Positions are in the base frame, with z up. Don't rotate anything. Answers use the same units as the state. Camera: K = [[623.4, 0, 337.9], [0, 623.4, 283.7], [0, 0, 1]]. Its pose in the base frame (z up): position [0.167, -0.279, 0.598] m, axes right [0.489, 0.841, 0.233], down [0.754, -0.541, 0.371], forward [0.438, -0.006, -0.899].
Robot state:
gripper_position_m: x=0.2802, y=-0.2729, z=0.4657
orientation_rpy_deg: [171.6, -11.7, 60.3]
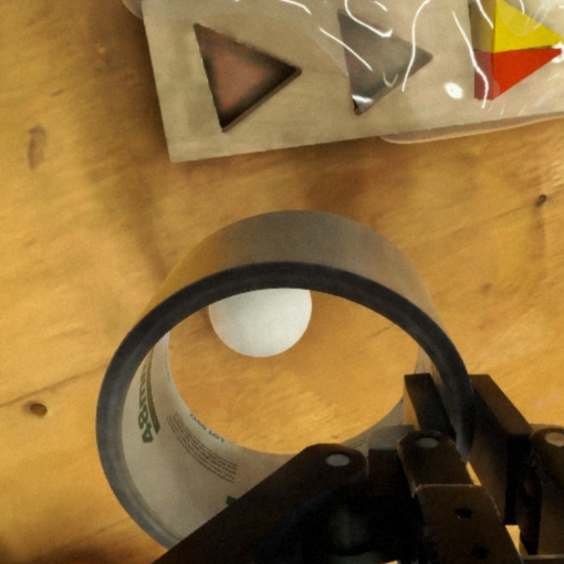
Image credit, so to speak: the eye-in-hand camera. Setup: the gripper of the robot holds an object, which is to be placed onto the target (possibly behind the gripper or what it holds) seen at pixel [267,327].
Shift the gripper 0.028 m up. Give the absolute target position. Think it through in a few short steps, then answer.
Now at x=0.2802, y=-0.2729, z=0.4657
Move by x=0.0000, y=0.0000, z=0.0280
x: 0.2802 + 0.0000 = 0.2802
y: -0.2729 + 0.0000 = -0.2729
z: 0.4657 + 0.0280 = 0.4937
Final answer: x=0.2802, y=-0.2729, z=0.4937
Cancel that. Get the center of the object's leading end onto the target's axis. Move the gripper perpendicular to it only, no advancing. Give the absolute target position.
x=0.2849, y=-0.2802, z=0.4657
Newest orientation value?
[171.6, -11.7, 60.3]
